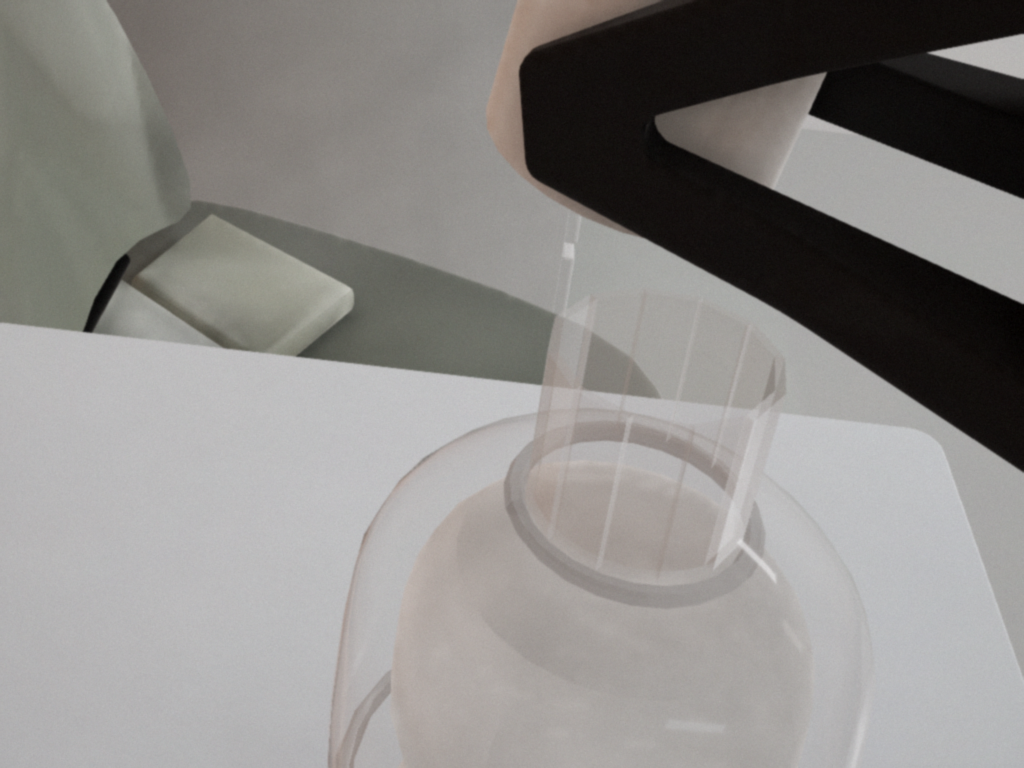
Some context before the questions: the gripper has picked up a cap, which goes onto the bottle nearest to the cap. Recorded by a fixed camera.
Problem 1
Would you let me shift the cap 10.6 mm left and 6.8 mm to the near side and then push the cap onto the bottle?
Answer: Not yet. That move goes the wrong way. Swing the cap's rear end 10° left, pivoting on its bottom. Move the cap 10.6 mm right and 6.8 mm to the near side. Then push it straight on.
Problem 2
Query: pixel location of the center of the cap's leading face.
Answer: [625, 155]
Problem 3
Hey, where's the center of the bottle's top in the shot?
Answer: [668, 354]
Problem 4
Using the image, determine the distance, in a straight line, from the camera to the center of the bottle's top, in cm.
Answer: 18.7 cm
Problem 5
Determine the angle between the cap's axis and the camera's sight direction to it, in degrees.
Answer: 62
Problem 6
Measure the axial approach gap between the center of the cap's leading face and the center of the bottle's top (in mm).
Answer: 24.0
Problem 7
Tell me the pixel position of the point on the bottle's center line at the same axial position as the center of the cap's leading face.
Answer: [703, 195]
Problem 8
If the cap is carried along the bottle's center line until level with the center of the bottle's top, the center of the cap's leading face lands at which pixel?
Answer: [596, 311]
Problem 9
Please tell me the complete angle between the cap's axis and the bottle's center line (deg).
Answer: 10
